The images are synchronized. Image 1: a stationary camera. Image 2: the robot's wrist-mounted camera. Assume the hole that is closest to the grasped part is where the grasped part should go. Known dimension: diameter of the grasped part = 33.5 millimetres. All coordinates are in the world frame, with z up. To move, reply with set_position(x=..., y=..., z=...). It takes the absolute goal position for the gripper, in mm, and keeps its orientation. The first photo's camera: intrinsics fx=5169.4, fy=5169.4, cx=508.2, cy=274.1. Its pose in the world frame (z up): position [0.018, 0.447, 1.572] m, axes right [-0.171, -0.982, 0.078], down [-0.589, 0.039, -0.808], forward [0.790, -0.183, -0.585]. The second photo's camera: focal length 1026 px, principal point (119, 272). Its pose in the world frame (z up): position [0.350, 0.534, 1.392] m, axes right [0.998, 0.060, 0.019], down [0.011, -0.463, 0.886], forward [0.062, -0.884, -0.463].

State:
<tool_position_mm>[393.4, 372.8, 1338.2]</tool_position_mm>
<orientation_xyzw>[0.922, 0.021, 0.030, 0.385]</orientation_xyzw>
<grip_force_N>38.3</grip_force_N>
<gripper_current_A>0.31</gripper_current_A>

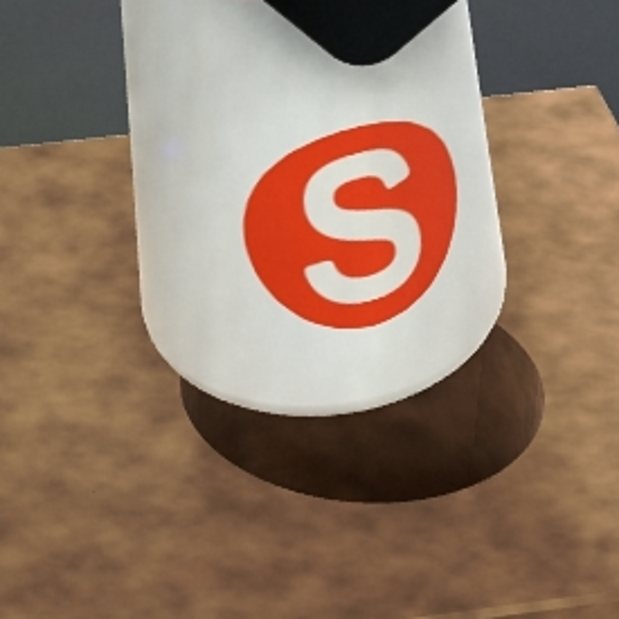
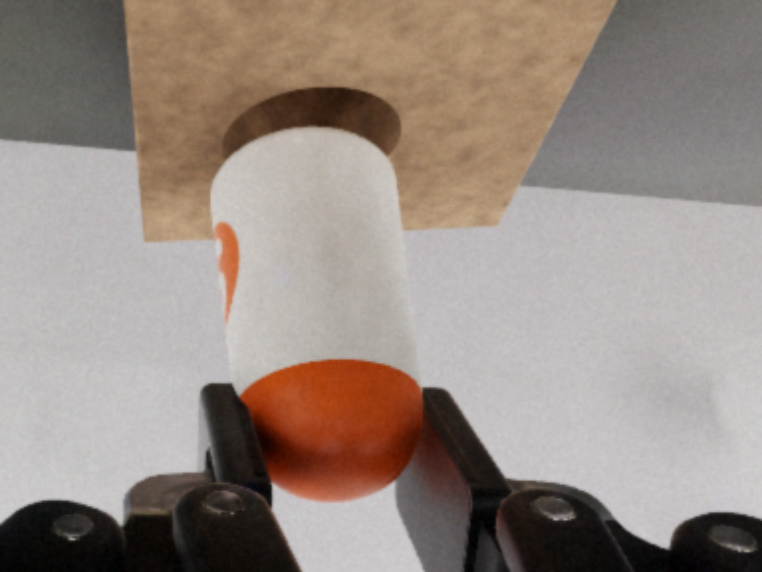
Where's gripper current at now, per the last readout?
0.31 A

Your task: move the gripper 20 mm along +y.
set_position(x=393.4, y=392.8, z=1338.2)
